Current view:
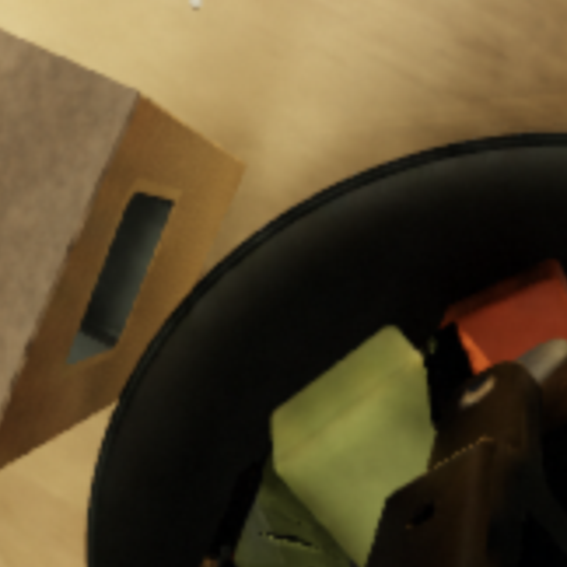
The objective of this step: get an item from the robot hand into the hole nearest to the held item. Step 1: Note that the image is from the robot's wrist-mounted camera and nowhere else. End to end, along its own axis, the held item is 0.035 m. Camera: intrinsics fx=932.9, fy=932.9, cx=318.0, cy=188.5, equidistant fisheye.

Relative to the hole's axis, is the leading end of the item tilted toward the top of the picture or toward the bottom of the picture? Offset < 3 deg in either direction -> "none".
up
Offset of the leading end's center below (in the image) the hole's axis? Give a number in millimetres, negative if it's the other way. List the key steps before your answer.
Leading end at (334, 388), hole at (123, 278)
Gap along the axis ≈ 39.0 mm
Pushed straight in, it lands at (119, 286)
Its miss has a component of 9.0 px toward the bottom of the picture
Scale that way ≈ 6.03 px/mm
Offset = 9.0 / 6.03 = 1.5 mm
So: 1.5
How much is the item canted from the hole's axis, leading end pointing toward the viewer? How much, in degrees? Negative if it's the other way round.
14
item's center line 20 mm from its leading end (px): (410, 475)
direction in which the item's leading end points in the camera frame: [-0.64, -0.77, -0.08]
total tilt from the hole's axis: 27 deg
